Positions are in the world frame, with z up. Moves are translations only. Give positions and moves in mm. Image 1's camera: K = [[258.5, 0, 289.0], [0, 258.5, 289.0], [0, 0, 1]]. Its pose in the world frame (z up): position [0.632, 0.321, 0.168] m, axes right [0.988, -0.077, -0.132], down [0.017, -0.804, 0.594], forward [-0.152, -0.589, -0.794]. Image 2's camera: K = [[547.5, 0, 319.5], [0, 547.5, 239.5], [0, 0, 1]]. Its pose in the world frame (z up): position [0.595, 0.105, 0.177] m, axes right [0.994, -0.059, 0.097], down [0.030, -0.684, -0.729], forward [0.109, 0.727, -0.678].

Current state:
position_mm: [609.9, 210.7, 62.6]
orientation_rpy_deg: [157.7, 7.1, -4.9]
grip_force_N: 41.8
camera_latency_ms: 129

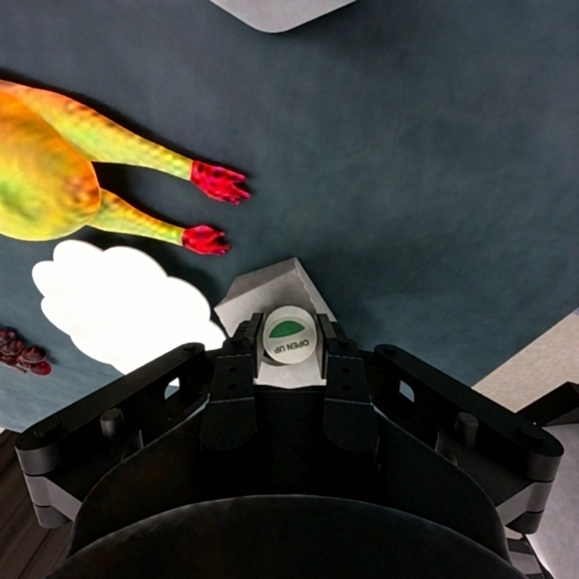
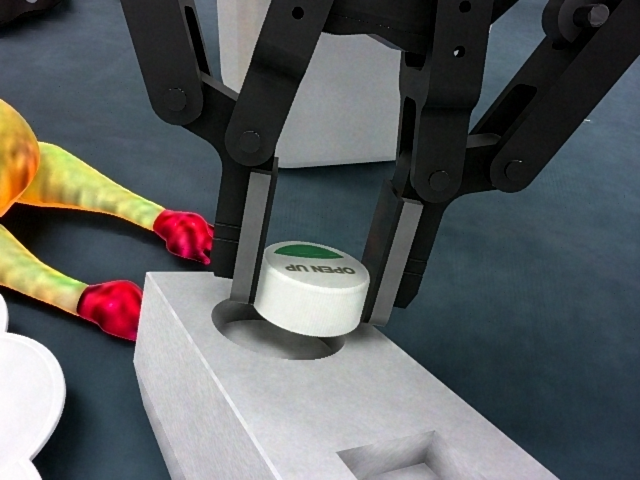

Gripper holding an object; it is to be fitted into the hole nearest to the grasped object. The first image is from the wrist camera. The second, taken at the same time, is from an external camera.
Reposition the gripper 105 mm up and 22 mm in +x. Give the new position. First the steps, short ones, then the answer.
Now at [609.9, 210.7, 62.6]
Move by [22.0, 0.0, 105.0]
x: 609.9 + 22.0 = 631.9
y: 210.7 + 0.0 = 210.7
z: 62.6 + 105.0 = 167.6
Answer: [631.9, 210.7, 167.6]
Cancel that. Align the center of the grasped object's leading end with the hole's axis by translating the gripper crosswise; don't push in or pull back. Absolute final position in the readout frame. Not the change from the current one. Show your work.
Now at [609.9, 210.7, 62.6]
Move by [-7.3, -6.2, 4.3]
x: 609.9 - 7.3 = 602.6
y: 210.7 - 6.2 = 204.5
z: 62.6 + 4.3 = 66.9
Answer: [602.6, 204.5, 66.9]
